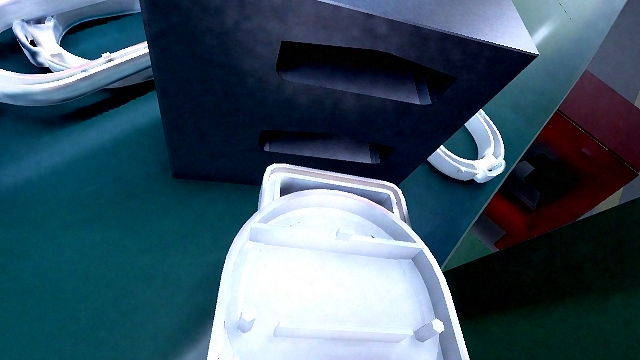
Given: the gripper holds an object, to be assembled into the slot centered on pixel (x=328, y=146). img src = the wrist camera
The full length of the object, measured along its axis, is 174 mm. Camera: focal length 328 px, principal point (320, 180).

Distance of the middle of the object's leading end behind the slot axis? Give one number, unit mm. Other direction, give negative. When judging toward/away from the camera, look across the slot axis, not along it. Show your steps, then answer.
Leading end at (331, 182), slot at (328, 146)
Gap along the axis ≈ 27.0 mm
Pushed straight in, it lands at (327, 121)
Its miss has a component of 25.5 px toward the viewer
Scale that way ≈ 1.43 px/mm
Offset = 25.5 / 1.43 = 17.8 mm
=> -17.8
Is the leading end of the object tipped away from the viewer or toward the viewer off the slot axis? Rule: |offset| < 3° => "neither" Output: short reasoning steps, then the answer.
If it were straight, the object would be seen about 62° from end-on
It's seen about 50° from end-on
Its rear end leans 62 - 50 = 12° toward the viewer, so its leading end points away from the viewer
=> Away
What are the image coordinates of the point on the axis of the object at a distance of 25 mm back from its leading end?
(336, 245)
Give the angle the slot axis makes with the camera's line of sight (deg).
56
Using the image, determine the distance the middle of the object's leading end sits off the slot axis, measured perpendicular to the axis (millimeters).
17.8
